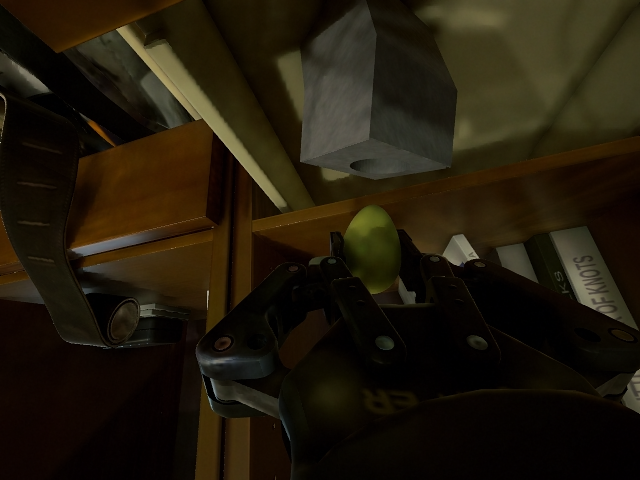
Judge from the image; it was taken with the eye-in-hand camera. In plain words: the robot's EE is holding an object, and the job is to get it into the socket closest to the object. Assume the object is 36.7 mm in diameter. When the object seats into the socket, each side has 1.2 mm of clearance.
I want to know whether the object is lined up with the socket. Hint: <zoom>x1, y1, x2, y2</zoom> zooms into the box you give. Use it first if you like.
<zoom>270, 120, 480, 330</zoom>
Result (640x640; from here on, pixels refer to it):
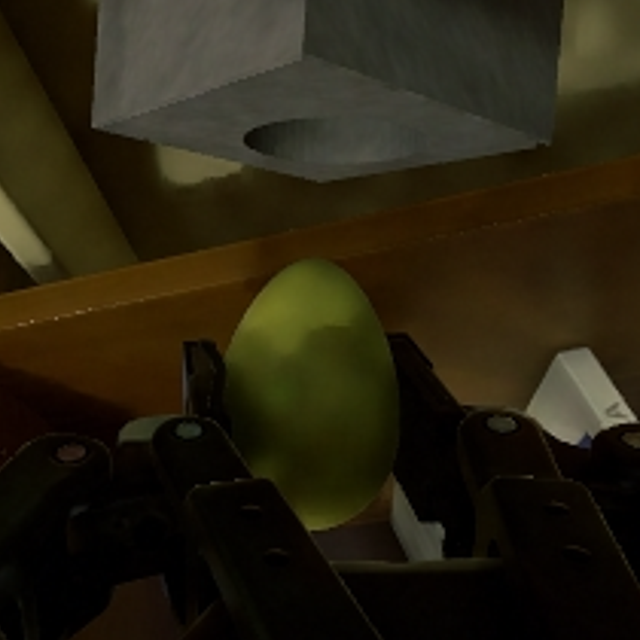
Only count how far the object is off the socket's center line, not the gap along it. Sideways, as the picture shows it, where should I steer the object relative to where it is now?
Further right
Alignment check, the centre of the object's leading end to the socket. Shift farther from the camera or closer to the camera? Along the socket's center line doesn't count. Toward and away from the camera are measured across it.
farther
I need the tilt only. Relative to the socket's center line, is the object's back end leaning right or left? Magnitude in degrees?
1 degree right
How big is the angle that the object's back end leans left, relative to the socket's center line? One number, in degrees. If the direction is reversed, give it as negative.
-1
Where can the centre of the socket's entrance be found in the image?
(334, 142)
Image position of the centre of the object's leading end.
(315, 258)
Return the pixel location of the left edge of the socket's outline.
(242, 141)
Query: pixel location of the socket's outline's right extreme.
(429, 144)
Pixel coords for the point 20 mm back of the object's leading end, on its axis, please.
(308, 359)
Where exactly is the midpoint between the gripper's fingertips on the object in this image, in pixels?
(291, 381)
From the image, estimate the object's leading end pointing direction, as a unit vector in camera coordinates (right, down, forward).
[0.06, -1.00, -0.04]
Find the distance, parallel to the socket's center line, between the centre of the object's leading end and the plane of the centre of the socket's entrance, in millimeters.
26.4 mm
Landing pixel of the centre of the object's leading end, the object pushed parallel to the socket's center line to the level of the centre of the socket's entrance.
(325, 124)
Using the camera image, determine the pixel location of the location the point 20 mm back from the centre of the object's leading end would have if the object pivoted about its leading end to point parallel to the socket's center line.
(307, 359)
